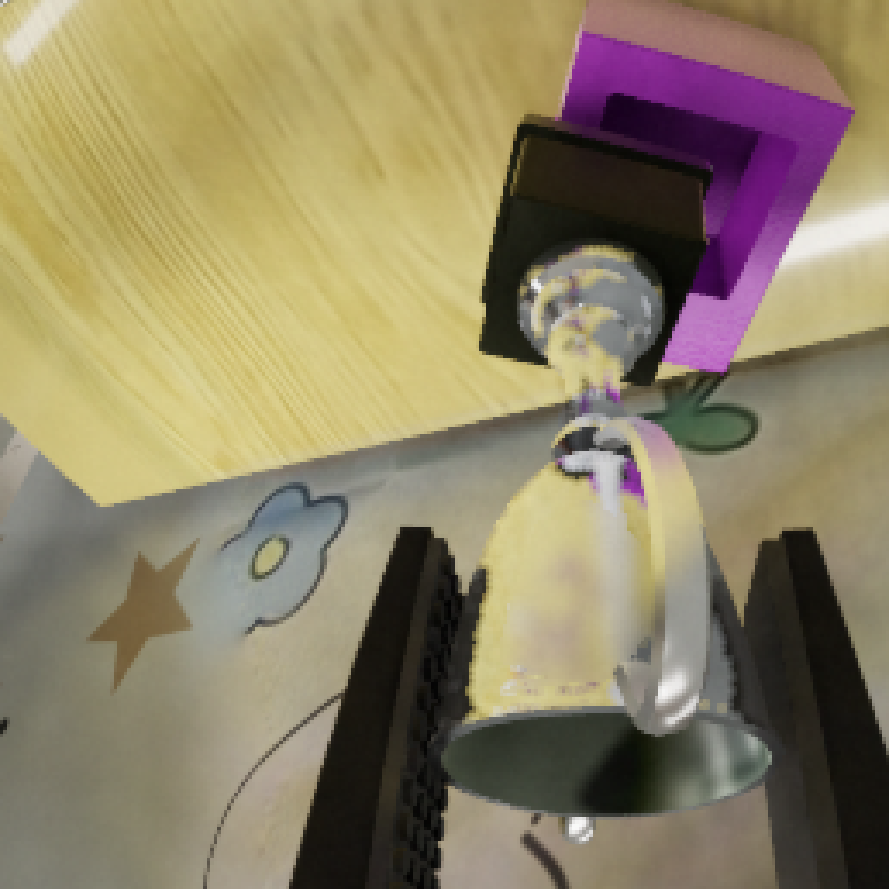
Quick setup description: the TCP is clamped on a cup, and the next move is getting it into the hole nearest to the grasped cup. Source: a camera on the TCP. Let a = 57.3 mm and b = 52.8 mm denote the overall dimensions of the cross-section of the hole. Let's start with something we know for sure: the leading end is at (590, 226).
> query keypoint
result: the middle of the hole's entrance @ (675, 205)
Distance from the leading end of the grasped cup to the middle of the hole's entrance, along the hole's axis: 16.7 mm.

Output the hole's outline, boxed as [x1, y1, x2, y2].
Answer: [561, 91, 801, 301]
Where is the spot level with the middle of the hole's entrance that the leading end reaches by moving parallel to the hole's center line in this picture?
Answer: (592, 192)
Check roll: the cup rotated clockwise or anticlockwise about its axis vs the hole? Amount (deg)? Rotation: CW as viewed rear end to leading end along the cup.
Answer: clockwise, 1.1 degrees
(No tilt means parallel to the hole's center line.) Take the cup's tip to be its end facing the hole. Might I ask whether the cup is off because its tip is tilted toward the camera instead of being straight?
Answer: No
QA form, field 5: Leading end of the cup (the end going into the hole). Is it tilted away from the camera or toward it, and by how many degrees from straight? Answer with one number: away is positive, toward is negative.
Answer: 6.2°
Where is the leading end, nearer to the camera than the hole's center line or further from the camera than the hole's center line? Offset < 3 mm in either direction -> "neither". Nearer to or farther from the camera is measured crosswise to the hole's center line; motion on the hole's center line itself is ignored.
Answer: nearer
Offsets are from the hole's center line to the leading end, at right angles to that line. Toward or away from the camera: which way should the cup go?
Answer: Away from the camera
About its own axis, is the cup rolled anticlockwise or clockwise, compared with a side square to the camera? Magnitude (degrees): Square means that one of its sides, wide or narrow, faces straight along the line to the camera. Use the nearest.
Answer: clockwise, 11.6 degrees
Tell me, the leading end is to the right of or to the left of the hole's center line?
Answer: left
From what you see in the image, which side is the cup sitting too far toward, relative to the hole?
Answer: The left
